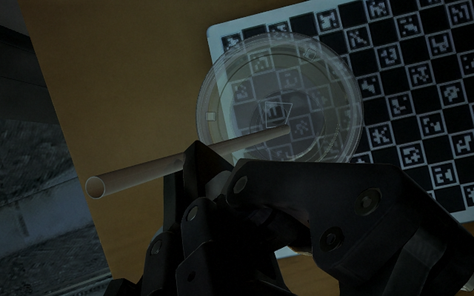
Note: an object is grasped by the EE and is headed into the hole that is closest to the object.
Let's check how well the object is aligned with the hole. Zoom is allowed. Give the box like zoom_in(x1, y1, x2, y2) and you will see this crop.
zoom_in(230, 70, 330, 170)
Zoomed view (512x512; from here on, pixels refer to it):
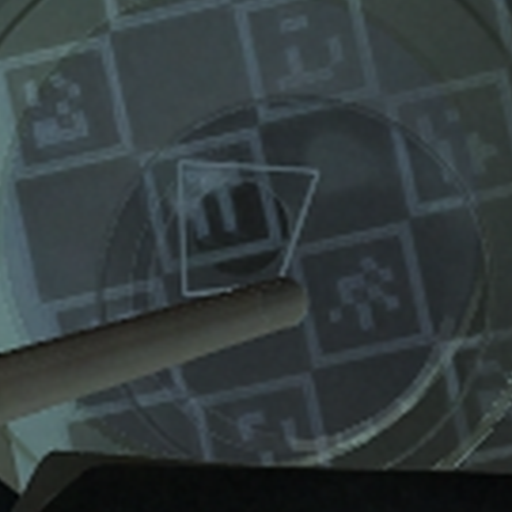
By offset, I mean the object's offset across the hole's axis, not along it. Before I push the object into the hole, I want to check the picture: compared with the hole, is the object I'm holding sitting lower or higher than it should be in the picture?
lower
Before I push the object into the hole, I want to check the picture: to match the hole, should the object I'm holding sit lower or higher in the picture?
higher
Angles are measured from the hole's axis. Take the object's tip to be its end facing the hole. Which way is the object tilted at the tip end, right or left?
Right
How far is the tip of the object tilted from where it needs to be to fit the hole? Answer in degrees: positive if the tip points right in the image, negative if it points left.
+10°
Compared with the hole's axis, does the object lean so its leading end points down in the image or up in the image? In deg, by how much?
up, 6°
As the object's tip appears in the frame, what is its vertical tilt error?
Tip tilted up
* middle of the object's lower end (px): (283, 301)
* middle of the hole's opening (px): (240, 214)
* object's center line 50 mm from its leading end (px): (158, 340)
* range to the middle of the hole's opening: 33.6 cm
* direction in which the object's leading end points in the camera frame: [0.33, -0.11, 0.94]
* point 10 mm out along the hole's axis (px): (232, 208)
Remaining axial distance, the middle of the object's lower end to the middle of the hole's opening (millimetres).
Unclear when looking along the axis: roughly 0 to 13 mm. A look from the side would settle it.
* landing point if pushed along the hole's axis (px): (284, 302)
